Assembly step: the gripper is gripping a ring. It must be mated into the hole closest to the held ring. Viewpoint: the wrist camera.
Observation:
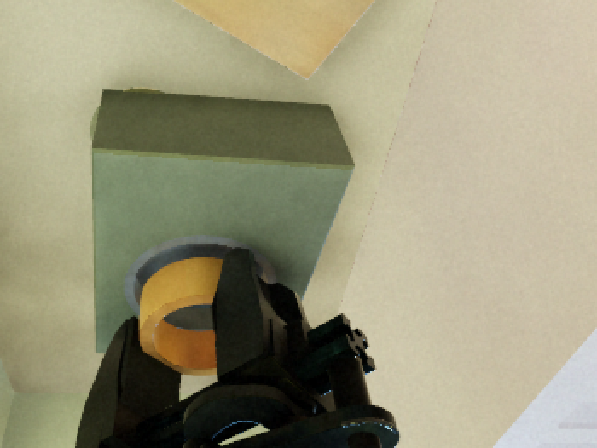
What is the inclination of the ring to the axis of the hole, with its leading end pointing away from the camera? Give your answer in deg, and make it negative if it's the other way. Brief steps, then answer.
Leading end at [201, 300]
10 mm back along its center line: [203, 324]
If it were straight, that would be at [202, 325]
The difference has a component of 1.0 px towards the camera
At about 1.87 px/mm, that's 1.0 / 1.87 = 0.5 mm
Its rear end leans asin(0.5 / 10) = 3° that way, so its leading end points away from the camera
Final answer: 3

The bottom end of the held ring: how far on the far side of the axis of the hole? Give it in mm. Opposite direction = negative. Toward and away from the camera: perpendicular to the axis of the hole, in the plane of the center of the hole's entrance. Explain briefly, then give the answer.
Leading end at [201, 300], hole at [199, 289]
Gap along the axis ≈ 2.6 mm
Pushed straight in, it lands at [200, 294]
Its miss has a component of 4.9 px away from the camera
Scale that way ≈ 1.9 px/mm
Offset = 4.9 / 1.9 = 2.6 mm
Final answer: 2.6

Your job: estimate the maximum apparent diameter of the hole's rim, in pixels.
134 px

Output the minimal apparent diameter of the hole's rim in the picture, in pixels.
86 px

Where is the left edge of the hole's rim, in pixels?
[133, 292]

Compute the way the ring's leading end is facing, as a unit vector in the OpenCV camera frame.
[0.01, -0.63, 0.78]

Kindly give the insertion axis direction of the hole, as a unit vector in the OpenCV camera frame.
[0.02, -0.67, 0.74]
